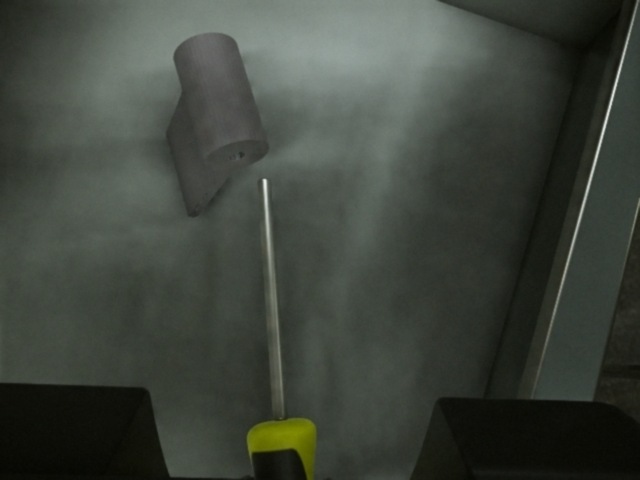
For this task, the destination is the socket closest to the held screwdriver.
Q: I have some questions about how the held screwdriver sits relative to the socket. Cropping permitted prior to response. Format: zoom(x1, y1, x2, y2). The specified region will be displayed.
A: zoom(190, 140, 330, 280)
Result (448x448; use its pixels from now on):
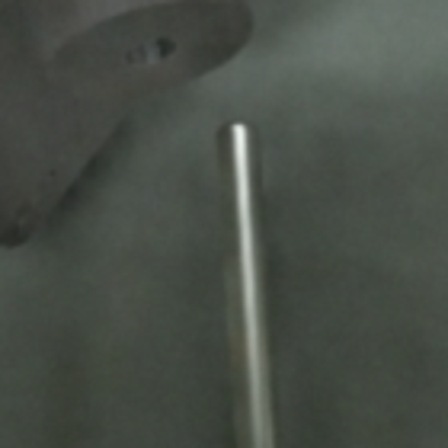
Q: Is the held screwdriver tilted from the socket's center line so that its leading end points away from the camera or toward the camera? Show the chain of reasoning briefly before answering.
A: If it were straight, the held screwdriver would be seen about 70° from end-on
It's seen about 67° from end-on
Its tail end leans 70 - 67 = 3° toward the camera, so its leading end points away from the camera
=> Away
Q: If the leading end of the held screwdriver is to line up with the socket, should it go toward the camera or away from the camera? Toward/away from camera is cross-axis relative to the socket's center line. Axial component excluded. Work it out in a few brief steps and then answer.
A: Leading end at [237, 126], socket at [150, 52]
Gap along the axis ≈ 7.1 mm
Pushed straight in, it lands at [218, 66]
Its miss has a component of 32.4 px away from the camera
Scale that way ≈ 3.73 px/mm
Offset = 32.4 / 3.73 = 8.7 mm
=> Toward
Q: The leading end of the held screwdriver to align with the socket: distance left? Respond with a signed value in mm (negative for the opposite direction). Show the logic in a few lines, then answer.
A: Leading end at [237, 126], socket at [150, 52]
Gap along the axis ≈ 7.1 mm
Pushed straight in, it lands at [218, 66]
Its miss has a component of 60.8 px right
Scale that way ≈ 9.54 px/mm
Offset = 60.8 / 9.54 = 6.4 mm
=> 6.4
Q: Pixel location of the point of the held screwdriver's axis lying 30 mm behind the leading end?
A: [258, 397]
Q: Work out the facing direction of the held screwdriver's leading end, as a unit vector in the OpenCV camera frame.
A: [-0.10, -0.96, 0.28]
